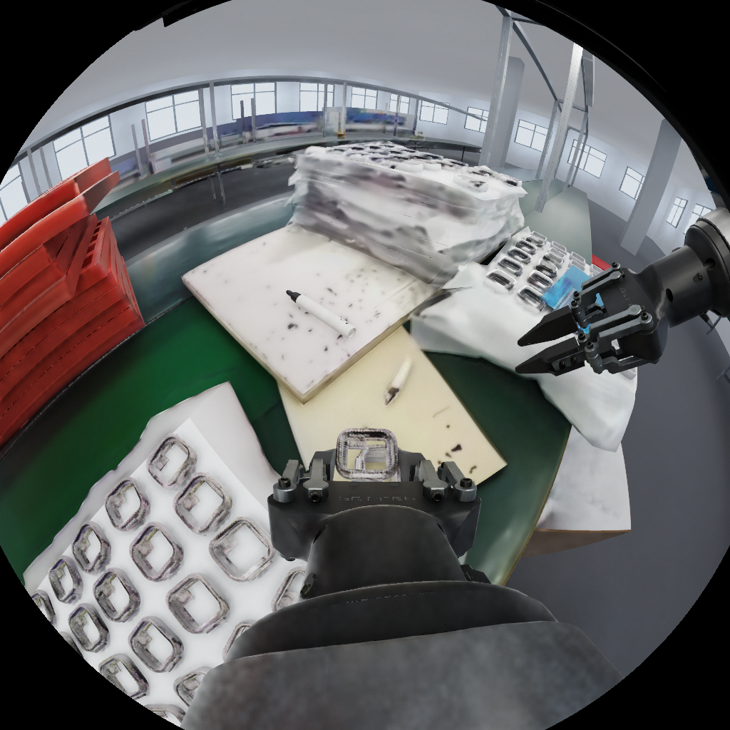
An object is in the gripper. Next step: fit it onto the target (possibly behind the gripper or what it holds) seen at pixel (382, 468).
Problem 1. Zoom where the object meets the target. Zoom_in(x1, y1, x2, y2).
zoom_in(300, 380, 440, 520)
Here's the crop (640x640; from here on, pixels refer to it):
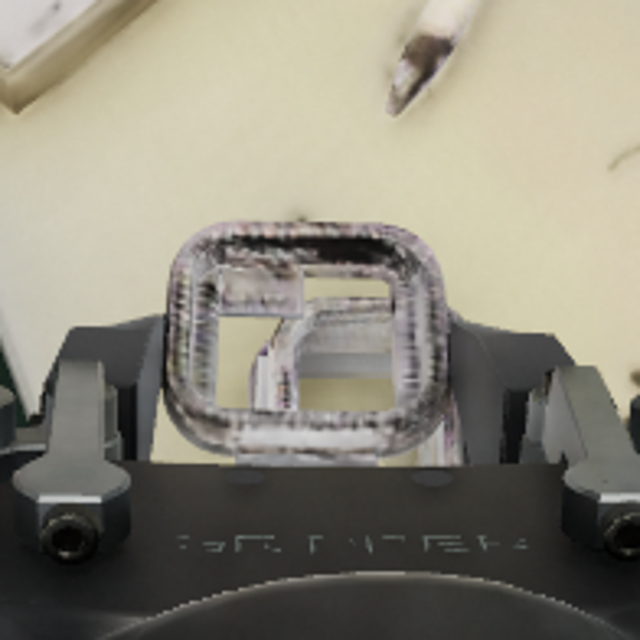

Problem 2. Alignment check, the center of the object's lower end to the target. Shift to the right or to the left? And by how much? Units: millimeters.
right, 16 mm

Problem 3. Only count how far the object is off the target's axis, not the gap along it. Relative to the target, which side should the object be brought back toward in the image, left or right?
Right

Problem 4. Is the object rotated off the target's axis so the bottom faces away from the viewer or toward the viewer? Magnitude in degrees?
toward, 4.9°
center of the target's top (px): [377, 403]
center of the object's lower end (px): [305, 350]
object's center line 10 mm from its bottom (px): [307, 324]
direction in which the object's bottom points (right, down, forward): [-0.04, 0.71, 0.70]
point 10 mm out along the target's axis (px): [383, 387]
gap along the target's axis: 27 mm
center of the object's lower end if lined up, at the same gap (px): [394, 356]
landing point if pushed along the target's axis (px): [296, 398]
